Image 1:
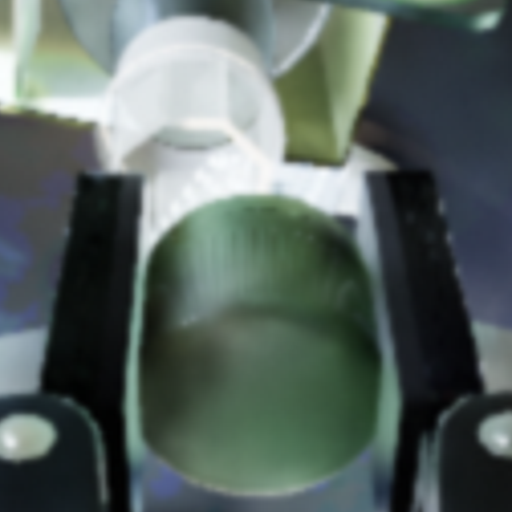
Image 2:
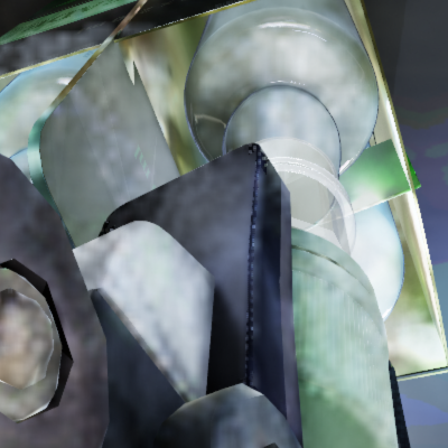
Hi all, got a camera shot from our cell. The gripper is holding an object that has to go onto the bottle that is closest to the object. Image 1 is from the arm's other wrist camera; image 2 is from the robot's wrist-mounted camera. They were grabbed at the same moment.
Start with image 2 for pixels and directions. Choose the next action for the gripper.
Tilt the object's back end 3 degrees right and 2 degrees to the near side, pivoting on its leading end. Move the object 7.9 mm to the far side. Then slide it straight on.
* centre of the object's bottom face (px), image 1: [256, 291]
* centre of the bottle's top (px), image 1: [188, 187]
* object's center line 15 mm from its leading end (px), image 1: [258, 375]
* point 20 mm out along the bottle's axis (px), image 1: [184, 291]
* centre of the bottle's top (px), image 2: [283, 273]
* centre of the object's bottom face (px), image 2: [272, 310]
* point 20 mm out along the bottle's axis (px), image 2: [286, 380]
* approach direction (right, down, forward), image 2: [0.05, -0.36, 0.93]
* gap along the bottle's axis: 17.0 mm
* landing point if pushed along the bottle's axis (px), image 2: [272, 229]
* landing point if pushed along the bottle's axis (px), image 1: [252, 203]
